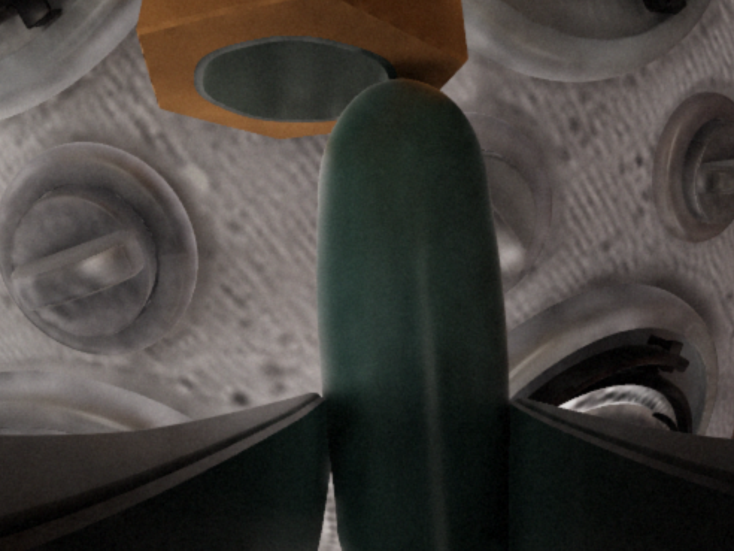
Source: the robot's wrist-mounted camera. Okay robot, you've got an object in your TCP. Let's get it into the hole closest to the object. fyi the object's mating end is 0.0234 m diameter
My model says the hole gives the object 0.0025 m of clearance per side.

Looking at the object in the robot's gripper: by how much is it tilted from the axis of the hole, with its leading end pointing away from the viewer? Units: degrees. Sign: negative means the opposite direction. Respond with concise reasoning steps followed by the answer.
Leading end at [398, 85]
50 mm back along its center line: [420, 445]
If it were straight, that would be at [419, 440]
The difference has a component of 7.2 px toward the viewer
At about 2.13 px/mm, that's 7.2 / 2.13 = 3.4 mm
Its tail end leans asin(3.4 / 50) = 4° that way, so its leading end points away from the viewer
Answer: 4
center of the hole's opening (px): [295, 87]
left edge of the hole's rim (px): [203, 89]
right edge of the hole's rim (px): [391, 85]
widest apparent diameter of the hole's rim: 187 px
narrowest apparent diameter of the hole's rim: 79 px
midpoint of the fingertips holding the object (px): [411, 424]
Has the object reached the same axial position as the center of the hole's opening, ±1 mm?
yes
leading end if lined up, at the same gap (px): [295, 91]
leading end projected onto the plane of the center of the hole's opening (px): [397, 81]
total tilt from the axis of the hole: 4 degrees
